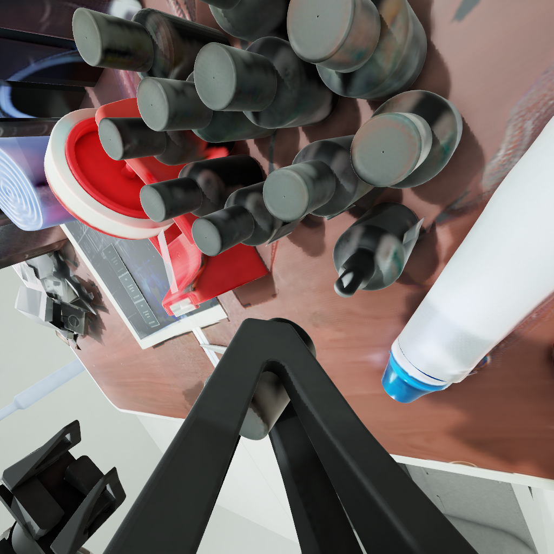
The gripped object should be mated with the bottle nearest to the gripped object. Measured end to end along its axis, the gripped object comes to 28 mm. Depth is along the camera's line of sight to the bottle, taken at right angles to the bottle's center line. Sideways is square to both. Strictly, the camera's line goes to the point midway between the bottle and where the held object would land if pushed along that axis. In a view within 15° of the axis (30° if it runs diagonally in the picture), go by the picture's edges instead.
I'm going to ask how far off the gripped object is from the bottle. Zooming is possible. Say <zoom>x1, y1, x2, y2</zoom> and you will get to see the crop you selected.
<zoom>210, 260, 380, 430</zoom>
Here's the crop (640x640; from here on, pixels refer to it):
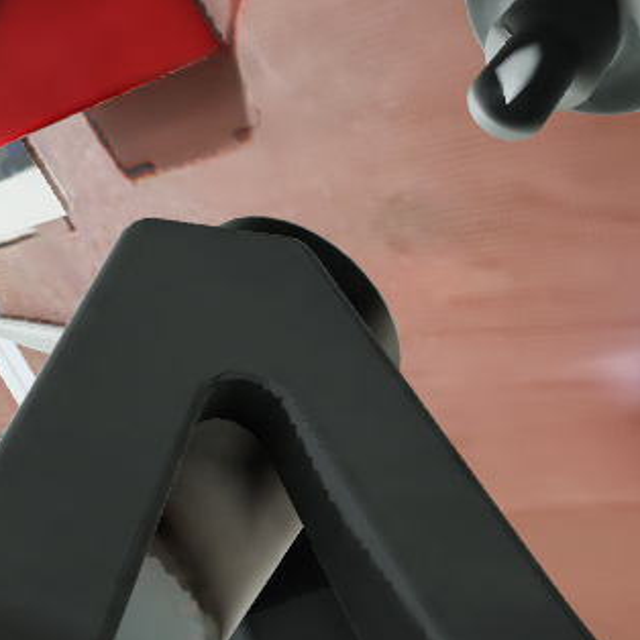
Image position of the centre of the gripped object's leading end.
(295, 315)
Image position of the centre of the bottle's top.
(506, 105)
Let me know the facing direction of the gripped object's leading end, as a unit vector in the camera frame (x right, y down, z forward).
[0.53, -0.42, 0.74]
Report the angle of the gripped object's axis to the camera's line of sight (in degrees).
50
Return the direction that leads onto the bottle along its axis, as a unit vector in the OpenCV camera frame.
[0.52, -0.43, 0.74]
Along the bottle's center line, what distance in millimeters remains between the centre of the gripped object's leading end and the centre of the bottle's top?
39 mm
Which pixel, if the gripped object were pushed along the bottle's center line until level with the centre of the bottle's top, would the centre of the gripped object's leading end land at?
(462, 110)
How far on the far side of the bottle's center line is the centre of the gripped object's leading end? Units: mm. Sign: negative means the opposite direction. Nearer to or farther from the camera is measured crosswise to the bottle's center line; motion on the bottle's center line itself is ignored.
+4
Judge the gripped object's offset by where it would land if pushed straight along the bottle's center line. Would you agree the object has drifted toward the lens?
No
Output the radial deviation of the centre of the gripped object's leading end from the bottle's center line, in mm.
5
